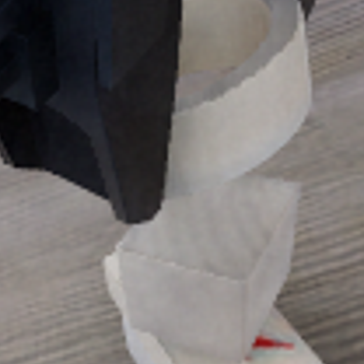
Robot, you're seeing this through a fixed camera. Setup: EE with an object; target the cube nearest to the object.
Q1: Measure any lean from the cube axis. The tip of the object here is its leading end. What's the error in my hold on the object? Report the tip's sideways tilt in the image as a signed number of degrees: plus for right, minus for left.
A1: 11°
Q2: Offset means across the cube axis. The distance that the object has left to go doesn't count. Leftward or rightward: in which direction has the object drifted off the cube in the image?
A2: Leftward
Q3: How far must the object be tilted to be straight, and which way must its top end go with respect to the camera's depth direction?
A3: 6 degrees, top end toward the camera
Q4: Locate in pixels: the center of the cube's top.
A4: (207, 215)
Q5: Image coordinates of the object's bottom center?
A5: (185, 123)
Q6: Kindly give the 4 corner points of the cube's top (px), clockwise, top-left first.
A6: (173, 154), (302, 181), (247, 287), (113, 248)
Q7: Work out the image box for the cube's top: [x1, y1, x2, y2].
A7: [113, 154, 302, 287]
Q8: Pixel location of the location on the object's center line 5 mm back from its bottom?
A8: (179, 99)
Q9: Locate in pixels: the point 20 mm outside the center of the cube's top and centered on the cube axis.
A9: (206, 141)
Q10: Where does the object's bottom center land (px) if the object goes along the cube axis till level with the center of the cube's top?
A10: (190, 220)
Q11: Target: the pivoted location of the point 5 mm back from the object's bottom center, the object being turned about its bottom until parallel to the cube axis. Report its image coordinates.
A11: (184, 100)
